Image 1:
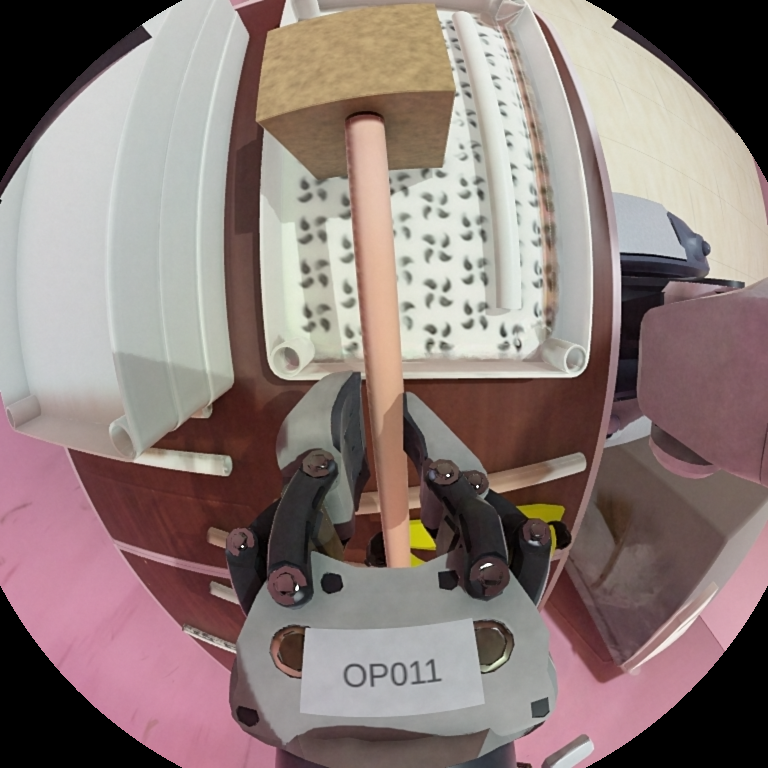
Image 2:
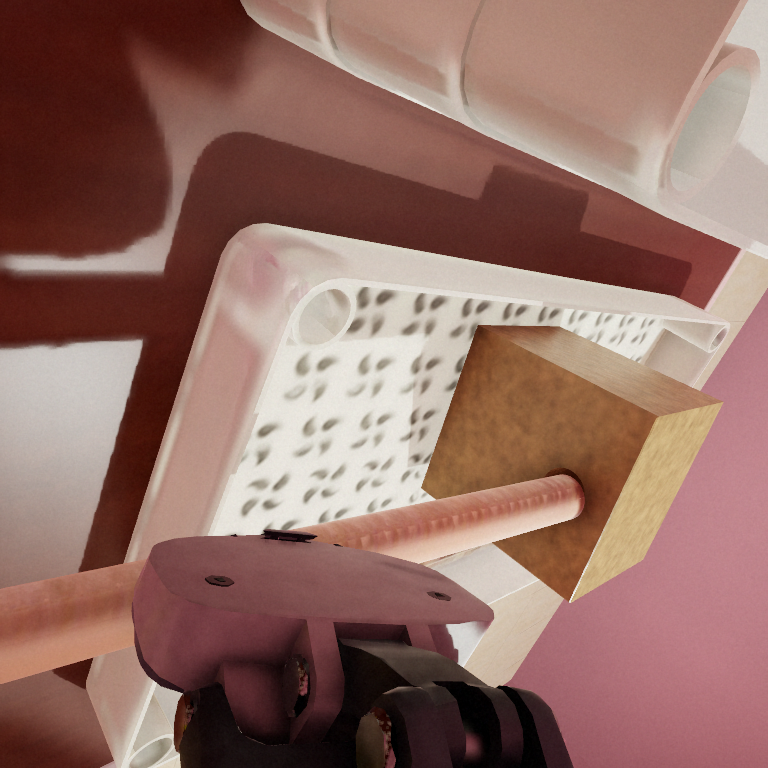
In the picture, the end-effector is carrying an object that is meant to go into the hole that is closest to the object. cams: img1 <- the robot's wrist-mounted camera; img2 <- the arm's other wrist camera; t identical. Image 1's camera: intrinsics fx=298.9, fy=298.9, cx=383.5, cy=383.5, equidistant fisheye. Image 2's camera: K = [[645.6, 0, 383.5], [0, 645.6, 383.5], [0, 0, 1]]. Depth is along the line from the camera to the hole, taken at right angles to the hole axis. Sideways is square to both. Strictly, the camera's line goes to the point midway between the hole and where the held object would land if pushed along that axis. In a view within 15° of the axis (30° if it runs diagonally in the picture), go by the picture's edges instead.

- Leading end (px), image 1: (364, 123)
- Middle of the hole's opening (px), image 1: (364, 121)
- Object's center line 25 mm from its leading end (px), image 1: (368, 176)
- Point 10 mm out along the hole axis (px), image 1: (365, 140)
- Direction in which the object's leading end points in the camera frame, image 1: [-0.07, -0.93, -0.36]
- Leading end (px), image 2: (564, 496)
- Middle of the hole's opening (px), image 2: (562, 491)
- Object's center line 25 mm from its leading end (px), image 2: (519, 507)
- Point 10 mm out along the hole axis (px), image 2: (547, 496)
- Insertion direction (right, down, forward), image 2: [0.70, -0.05, 0.71]
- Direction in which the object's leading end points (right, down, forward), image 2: [0.75, -0.02, 0.66]
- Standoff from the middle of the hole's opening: 3 mm
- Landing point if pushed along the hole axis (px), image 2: (568, 495)
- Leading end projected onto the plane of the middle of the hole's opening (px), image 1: (363, 118)
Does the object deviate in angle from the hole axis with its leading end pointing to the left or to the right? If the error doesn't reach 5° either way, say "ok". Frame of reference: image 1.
ok
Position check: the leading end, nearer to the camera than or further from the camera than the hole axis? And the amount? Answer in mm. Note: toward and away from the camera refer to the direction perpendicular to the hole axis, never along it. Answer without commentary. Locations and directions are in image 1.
3 mm nearer
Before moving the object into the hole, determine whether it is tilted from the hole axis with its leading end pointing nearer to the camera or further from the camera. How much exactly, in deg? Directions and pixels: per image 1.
5° nearer
